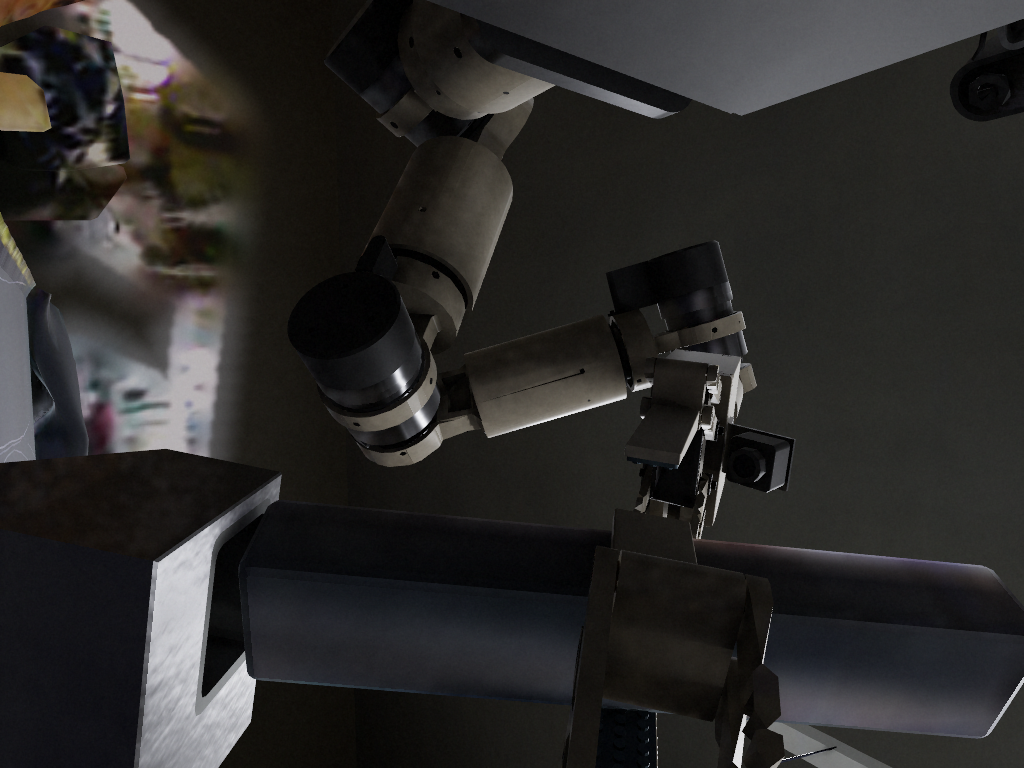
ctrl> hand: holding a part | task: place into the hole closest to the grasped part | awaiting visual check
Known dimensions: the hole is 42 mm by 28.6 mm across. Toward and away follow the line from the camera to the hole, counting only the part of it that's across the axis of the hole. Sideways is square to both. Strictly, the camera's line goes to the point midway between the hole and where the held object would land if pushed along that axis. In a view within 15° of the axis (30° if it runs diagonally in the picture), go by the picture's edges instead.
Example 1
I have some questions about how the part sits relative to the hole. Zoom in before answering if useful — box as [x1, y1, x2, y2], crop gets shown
[150, 258, 660, 768]
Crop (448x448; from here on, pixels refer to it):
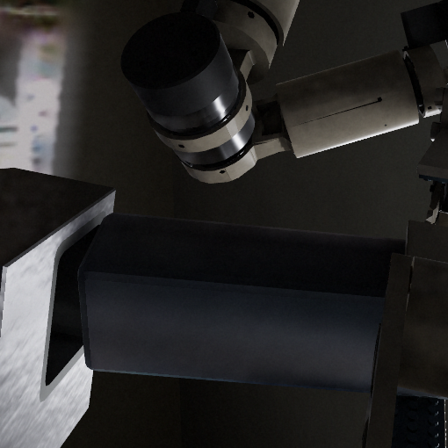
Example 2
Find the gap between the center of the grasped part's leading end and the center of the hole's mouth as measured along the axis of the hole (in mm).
4.9 mm
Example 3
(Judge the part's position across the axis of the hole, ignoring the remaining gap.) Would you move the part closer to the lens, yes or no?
No
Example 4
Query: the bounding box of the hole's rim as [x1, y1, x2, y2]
[44, 221, 102, 390]
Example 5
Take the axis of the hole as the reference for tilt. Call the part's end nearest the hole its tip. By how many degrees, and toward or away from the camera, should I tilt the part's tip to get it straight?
4 degrees, away from the camera.
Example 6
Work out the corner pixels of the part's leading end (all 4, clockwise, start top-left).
(103, 210), (108, 304), (82, 370), (73, 270)
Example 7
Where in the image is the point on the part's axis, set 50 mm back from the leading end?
(257, 303)
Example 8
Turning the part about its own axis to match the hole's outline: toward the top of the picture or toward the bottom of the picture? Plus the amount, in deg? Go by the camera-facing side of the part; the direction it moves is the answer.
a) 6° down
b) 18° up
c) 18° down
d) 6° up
b
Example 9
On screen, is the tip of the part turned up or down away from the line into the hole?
down
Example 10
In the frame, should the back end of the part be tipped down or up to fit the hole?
down
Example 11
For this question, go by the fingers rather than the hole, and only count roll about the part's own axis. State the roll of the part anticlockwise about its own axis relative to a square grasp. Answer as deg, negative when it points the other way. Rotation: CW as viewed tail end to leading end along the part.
8
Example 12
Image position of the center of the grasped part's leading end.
(93, 289)
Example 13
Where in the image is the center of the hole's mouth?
(74, 301)
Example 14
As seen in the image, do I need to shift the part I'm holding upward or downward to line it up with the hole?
downward
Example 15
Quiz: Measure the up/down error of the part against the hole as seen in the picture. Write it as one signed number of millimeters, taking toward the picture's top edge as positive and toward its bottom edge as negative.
+4.4 mm
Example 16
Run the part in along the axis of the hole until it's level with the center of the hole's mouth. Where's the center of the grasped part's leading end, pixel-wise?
(77, 286)
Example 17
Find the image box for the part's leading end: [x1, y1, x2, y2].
[73, 210, 108, 370]
